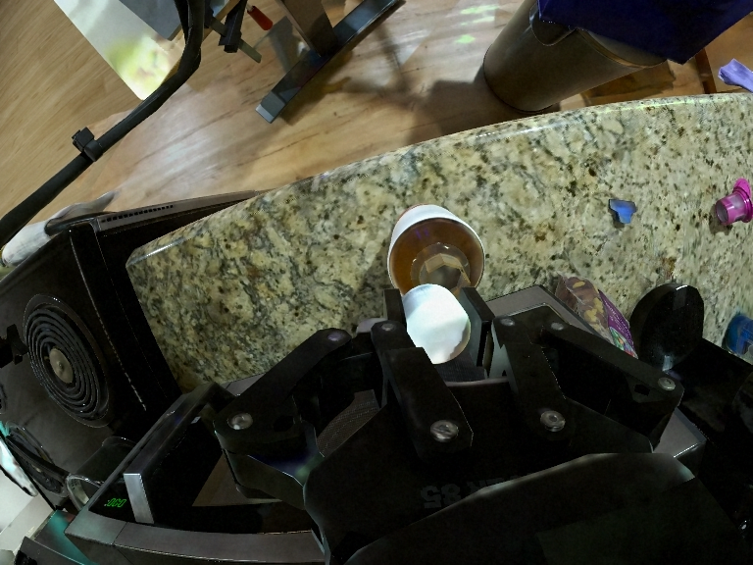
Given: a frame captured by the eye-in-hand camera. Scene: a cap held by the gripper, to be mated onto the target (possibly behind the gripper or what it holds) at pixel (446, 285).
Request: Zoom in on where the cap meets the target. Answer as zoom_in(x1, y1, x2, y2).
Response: zoom_in(340, 230, 480, 370)
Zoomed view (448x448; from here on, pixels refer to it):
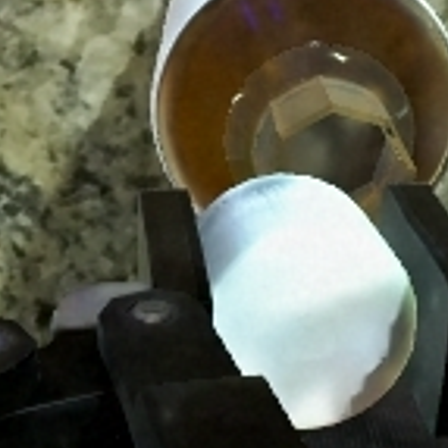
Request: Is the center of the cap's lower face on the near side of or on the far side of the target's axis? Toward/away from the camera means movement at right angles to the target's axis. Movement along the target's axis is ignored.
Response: Far side
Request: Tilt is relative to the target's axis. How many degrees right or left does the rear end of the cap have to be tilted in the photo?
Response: 4° left.
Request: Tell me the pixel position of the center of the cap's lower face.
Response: [280, 269]
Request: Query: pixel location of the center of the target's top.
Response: [339, 179]
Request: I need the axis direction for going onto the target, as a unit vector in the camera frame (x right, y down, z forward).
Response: [0.06, -0.28, 0.96]
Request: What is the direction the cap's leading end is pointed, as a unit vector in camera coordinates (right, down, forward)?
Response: [-0.02, -0.31, 0.95]
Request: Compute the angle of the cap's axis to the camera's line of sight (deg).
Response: 25
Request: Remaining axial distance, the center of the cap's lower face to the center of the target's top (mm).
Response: 14.2 mm
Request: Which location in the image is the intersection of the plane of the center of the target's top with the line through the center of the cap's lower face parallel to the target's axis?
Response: [274, 237]
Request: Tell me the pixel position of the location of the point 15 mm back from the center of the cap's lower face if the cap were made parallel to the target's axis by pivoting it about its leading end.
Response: [287, 309]
